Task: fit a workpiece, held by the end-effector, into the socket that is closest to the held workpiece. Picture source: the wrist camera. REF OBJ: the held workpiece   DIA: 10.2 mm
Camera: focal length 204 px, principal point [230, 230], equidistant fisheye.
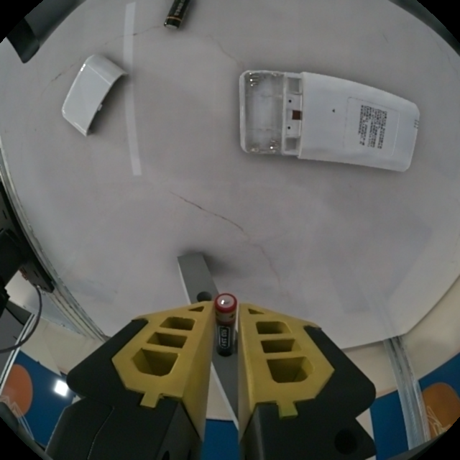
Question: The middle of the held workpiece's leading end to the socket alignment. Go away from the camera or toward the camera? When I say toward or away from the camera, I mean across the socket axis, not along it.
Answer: toward
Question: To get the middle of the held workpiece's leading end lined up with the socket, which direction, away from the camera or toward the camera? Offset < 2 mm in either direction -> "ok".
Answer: ok
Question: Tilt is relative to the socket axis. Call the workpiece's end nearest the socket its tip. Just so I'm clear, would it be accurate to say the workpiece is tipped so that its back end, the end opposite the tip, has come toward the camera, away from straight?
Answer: No
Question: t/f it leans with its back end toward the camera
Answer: false
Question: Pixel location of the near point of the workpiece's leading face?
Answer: [225, 352]
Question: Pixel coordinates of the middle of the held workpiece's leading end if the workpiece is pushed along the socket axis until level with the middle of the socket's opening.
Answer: [225, 346]
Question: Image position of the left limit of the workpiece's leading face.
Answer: [217, 344]
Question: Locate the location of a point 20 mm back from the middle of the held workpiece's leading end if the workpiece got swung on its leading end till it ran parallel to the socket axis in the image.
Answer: [226, 330]
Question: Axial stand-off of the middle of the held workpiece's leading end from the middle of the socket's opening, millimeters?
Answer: 3 mm
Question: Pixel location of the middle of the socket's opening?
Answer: [225, 348]
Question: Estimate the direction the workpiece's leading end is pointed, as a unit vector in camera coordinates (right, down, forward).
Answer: [-0.02, 0.85, 0.52]
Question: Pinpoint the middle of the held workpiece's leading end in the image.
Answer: [225, 344]
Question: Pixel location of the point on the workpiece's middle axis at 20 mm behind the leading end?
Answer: [225, 328]
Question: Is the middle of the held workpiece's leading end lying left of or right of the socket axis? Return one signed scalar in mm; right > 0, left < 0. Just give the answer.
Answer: 0
